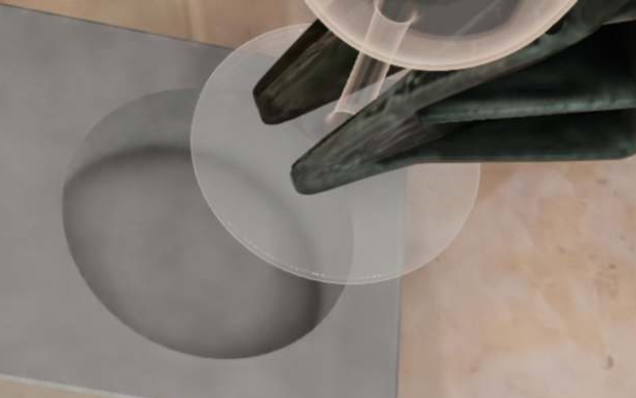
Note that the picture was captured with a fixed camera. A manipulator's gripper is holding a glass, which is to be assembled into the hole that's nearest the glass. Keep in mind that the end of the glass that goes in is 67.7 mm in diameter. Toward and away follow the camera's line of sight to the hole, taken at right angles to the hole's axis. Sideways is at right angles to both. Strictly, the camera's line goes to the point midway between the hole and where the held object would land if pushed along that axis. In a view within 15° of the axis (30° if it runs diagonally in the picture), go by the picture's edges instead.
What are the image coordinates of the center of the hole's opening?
(209, 221)
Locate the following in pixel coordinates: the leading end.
(335, 154)
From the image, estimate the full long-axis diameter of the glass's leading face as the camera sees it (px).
293 px
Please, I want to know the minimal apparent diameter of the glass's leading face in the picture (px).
249 px
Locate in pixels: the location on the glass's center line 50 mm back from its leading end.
(382, 43)
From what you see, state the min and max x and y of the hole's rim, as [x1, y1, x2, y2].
[62, 89, 353, 358]
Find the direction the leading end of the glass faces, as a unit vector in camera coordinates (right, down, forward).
[-0.21, 0.46, 0.87]
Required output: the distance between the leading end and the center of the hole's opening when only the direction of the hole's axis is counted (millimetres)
11.6 mm
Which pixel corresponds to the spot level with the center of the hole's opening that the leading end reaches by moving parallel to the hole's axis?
(321, 176)
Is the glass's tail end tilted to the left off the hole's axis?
Yes
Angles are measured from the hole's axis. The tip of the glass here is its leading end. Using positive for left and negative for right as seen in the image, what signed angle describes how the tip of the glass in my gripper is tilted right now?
-4.5°
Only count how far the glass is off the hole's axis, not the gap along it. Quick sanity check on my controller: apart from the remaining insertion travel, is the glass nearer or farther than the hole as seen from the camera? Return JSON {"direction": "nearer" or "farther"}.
{"direction": "farther"}
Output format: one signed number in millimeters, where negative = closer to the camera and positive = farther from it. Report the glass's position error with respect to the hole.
25.8
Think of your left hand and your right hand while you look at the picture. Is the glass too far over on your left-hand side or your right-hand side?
It's too far over on the right-hand side.
